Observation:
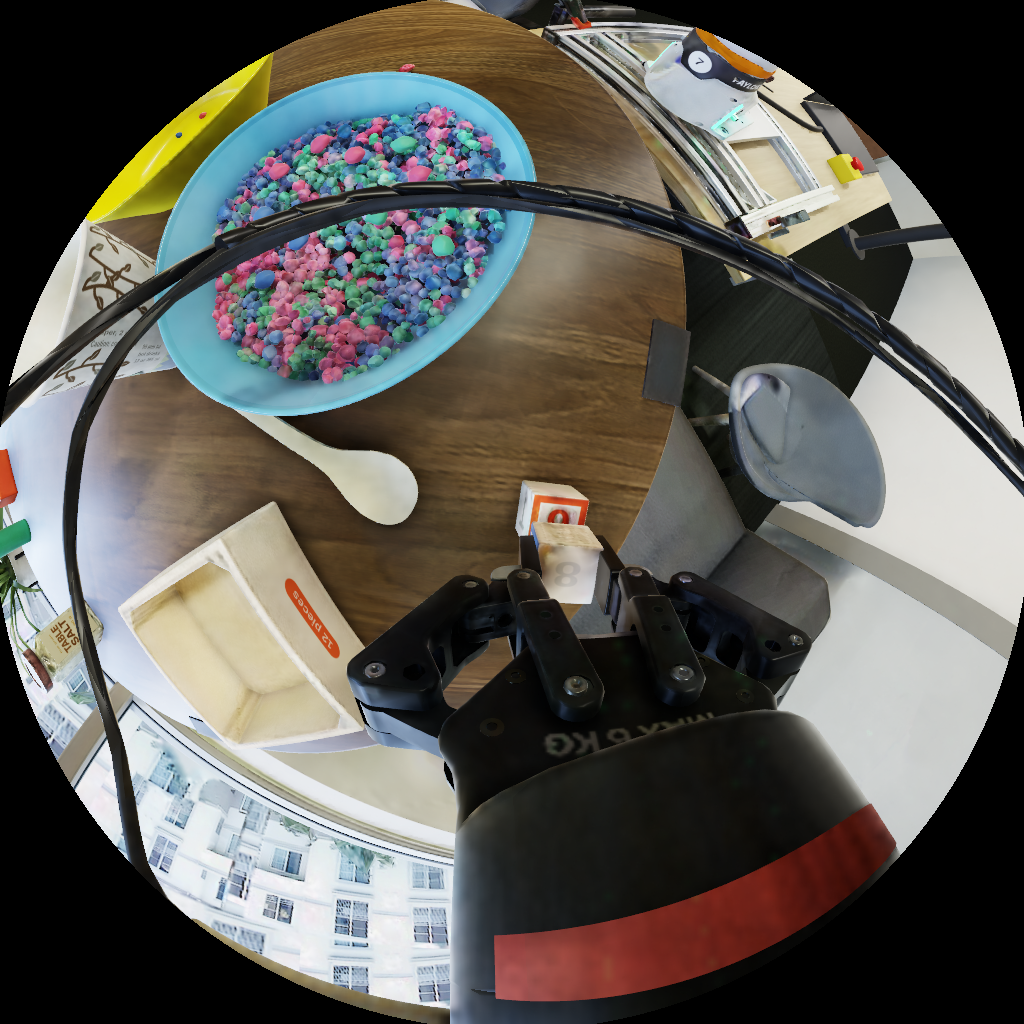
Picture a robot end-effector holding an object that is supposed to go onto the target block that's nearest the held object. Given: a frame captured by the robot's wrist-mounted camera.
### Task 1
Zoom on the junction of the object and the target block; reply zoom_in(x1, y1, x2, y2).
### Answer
zoom_in(450, 470, 630, 650)
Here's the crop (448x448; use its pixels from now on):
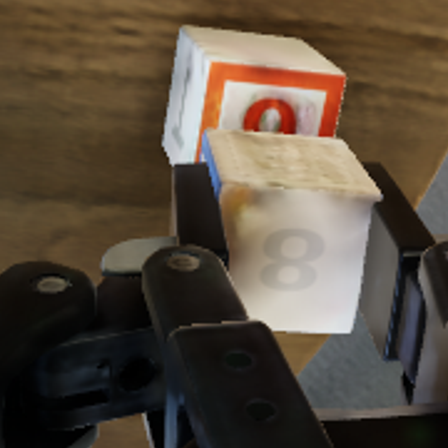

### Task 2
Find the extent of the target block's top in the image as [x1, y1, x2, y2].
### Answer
[185, 58, 349, 208]

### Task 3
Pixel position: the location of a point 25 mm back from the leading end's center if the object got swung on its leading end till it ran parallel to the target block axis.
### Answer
[299, 253]

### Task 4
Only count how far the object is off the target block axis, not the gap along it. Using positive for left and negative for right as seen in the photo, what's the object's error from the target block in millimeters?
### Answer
+1.2 mm

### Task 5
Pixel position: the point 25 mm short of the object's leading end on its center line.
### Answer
[285, 255]

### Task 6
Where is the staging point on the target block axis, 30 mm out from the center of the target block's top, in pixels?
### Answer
[313, 194]

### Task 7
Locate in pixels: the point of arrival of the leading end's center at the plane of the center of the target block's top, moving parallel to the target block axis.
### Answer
[259, 191]

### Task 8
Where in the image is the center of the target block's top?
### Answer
[267, 136]

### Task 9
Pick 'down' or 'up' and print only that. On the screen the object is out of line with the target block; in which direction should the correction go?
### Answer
up

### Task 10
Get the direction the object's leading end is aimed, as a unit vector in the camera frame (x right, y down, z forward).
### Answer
[-0.04, -0.32, 0.95]

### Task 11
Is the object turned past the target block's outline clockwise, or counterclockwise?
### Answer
counterclockwise

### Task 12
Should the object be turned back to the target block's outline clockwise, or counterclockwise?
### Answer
clockwise

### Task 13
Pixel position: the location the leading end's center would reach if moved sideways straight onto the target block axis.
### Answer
[272, 142]

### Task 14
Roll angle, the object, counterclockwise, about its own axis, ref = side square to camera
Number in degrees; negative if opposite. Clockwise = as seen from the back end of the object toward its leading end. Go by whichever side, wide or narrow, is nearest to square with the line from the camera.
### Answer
-27

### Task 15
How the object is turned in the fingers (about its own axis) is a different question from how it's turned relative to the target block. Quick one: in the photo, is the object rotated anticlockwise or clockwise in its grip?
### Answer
It's rotated clockwise in its grip.

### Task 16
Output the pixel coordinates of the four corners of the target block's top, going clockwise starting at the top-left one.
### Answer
[208, 58], [349, 73], [321, 208], [185, 199]

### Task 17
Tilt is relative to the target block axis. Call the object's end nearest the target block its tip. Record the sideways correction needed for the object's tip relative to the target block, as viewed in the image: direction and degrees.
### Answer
Left, 6°

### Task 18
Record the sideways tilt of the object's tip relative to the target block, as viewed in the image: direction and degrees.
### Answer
Right, 6°

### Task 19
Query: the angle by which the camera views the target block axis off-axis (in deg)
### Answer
25 deg

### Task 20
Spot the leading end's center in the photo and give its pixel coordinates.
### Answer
[263, 197]
